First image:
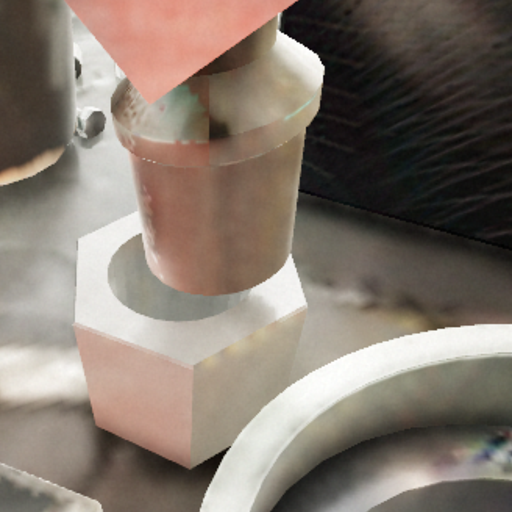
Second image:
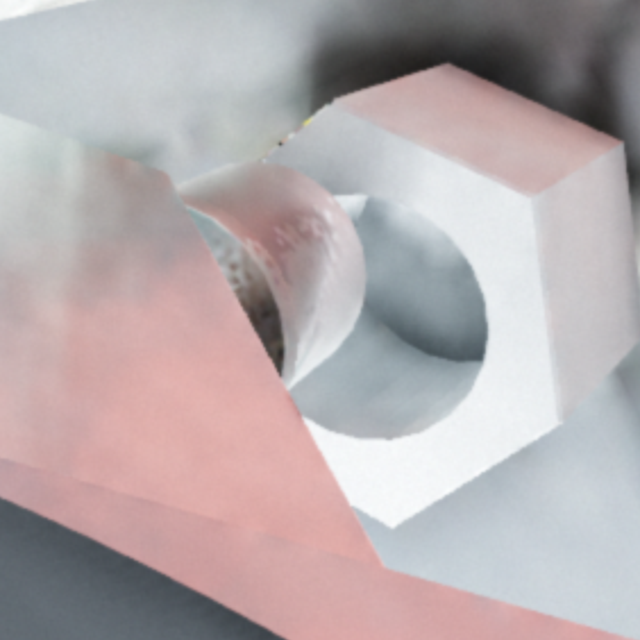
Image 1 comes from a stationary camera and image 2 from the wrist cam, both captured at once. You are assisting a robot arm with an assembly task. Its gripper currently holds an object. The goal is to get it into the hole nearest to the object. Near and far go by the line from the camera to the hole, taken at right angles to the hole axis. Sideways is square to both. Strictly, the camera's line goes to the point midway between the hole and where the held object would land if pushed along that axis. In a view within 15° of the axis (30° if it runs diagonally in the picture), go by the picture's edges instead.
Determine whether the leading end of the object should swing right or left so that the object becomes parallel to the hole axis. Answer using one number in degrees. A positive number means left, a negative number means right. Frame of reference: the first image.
4

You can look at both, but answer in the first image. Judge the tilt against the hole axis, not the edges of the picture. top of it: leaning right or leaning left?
left

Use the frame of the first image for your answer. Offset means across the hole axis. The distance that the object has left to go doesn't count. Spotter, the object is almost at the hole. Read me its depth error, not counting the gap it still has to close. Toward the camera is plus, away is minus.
+6.7 mm

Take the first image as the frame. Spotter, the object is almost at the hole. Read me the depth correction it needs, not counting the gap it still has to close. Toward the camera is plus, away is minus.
-6.7 mm
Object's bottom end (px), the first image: (216, 245)
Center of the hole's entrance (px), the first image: (180, 268)
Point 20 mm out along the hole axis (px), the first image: (180, 161)
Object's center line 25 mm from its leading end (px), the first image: (209, 68)
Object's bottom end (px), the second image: (258, 269)
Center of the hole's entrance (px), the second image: (361, 319)
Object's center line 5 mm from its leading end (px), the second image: (237, 281)
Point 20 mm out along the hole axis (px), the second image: (269, 377)
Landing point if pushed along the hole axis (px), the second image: (308, 245)
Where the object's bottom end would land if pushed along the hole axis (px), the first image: (212, 298)
